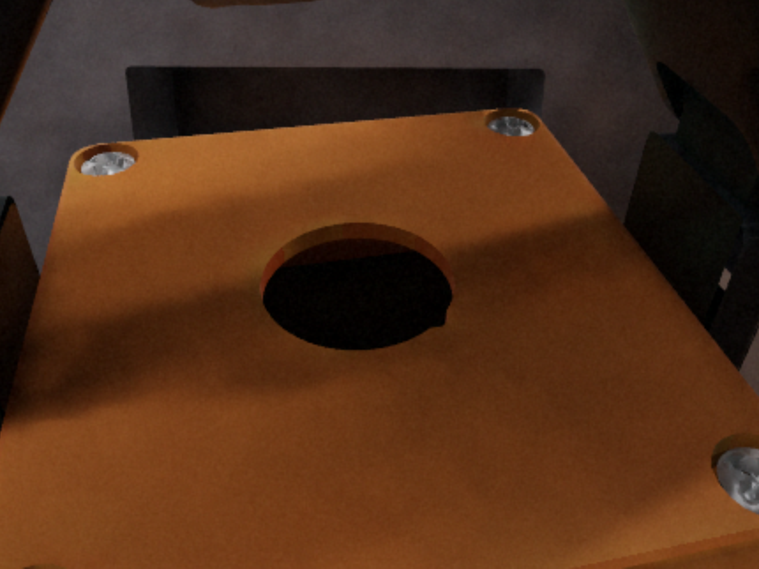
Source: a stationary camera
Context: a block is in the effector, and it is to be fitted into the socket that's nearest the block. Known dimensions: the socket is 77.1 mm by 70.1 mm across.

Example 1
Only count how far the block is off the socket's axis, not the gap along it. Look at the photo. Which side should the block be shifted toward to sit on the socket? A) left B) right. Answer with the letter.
B
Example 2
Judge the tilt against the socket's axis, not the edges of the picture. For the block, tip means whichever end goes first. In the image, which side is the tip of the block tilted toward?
Left
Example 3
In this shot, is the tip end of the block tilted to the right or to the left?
It's tilted to the left.
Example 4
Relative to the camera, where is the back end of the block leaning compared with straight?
Away from the camera
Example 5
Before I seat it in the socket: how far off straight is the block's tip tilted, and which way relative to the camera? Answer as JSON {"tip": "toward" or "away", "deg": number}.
{"tip": "toward", "deg": 12}
